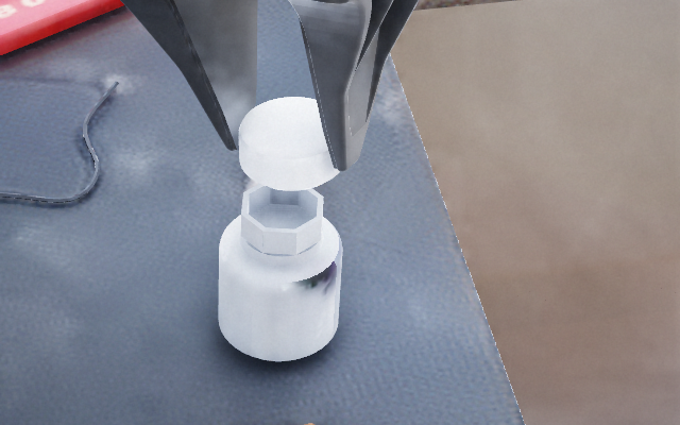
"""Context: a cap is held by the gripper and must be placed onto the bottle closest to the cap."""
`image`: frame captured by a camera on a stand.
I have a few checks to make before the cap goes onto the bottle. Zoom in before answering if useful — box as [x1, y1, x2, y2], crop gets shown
[190, 80, 390, 280]
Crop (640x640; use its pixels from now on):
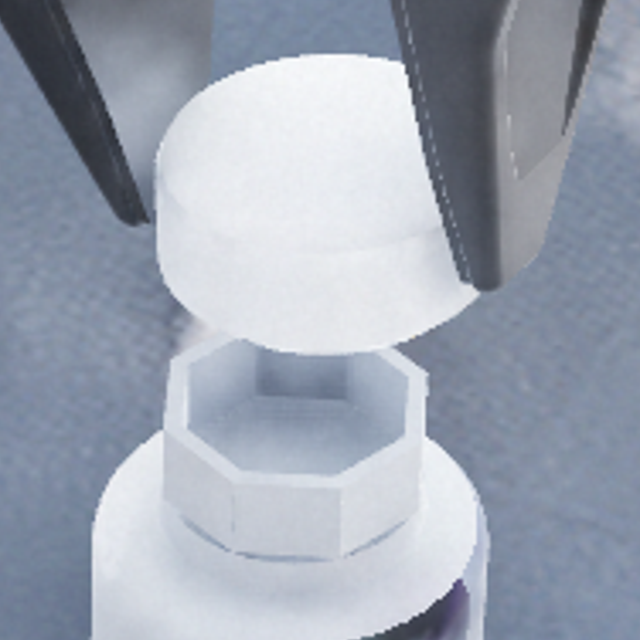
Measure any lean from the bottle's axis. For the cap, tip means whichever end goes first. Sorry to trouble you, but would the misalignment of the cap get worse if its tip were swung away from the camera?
No
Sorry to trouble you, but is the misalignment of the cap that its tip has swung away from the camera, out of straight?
No
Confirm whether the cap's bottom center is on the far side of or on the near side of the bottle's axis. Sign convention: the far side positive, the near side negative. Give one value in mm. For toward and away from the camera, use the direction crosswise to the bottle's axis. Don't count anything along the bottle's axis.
+5
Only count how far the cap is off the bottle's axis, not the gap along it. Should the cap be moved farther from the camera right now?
No
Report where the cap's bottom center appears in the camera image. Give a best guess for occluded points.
(329, 261)
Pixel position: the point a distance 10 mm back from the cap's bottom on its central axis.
(326, 159)
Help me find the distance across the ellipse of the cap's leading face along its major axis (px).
341
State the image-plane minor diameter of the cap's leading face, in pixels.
205
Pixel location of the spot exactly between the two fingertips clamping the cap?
(341, 244)
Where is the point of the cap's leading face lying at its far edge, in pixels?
(332, 160)
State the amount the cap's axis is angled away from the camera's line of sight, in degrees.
53
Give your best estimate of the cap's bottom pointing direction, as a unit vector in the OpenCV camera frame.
[0.01, 0.78, 0.62]
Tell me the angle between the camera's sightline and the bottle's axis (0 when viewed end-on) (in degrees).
49
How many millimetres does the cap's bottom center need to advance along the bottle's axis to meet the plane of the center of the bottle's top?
11 mm
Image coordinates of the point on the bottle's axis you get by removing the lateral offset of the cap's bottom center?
(297, 298)
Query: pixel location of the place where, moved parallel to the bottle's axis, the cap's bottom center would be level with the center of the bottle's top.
(326, 363)
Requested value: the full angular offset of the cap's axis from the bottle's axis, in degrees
4
